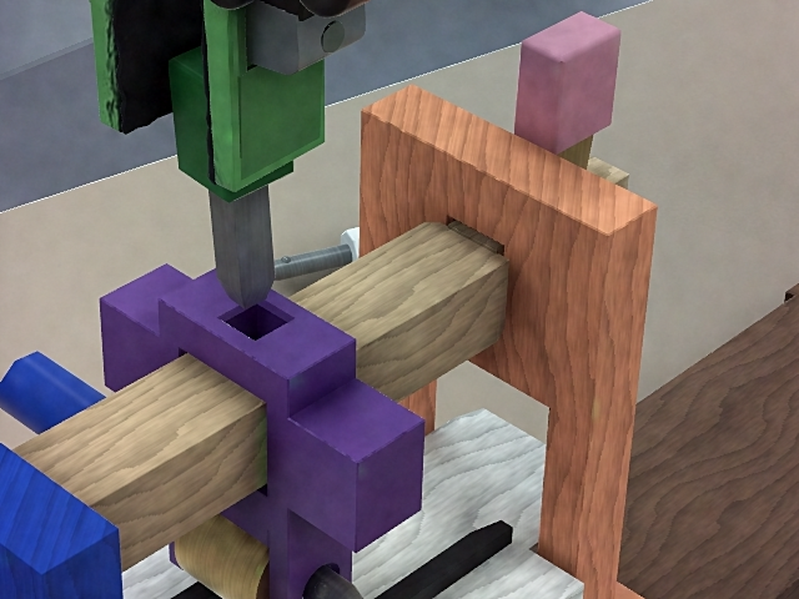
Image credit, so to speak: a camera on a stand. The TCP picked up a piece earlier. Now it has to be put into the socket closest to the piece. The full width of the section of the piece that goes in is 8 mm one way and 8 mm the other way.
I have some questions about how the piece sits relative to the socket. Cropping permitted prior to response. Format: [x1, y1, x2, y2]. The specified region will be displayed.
[110, 160, 370, 420]
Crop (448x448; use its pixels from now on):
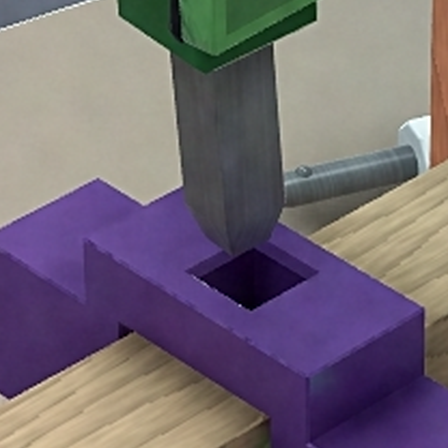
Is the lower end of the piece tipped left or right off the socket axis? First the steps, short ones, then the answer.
Lower end at (238, 239)
20 mm back along its center line: (225, 87)
If it were straight, that would be at (235, 84)
The difference has a component of 10.2 px left
At about 9.54 px/mm, that's 10.2 / 9.54 = 1.1 mm
Its top leans asin(1.1 / 20) = 3° that way, so its lower end points right
Answer: right
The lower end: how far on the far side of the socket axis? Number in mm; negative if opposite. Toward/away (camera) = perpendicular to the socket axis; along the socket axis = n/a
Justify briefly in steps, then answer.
Lower end at (238, 239), socket at (252, 271)
Gap along the axis ≈ 5.5 mm
Pushed straight in, it lands at (239, 280)
Its miss has a component of 8.0 px to the near side
Scale that way ≈ 5.32 px/mm
Offset = 8.0 / 5.32 = 1.5 mm
Answer: -1.5
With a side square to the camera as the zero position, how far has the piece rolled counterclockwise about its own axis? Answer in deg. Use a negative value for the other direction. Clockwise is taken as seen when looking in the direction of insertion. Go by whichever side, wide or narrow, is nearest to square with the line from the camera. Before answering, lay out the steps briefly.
Across its lower end, its midline runs from (216, 250) to (259, 228)
Square to the camera, that would run from (211, 241) to (265, 237)
So it's rolled about 35° counterclockwise
Answer: 35
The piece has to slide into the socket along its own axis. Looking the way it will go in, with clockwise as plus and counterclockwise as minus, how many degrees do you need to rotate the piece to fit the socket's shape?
-6°
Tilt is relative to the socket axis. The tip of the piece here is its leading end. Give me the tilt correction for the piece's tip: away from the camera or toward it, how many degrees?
Toward the camera, 2°
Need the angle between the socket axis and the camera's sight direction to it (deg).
54°
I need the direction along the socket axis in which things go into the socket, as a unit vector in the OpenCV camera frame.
[-0.02, 0.82, 0.58]
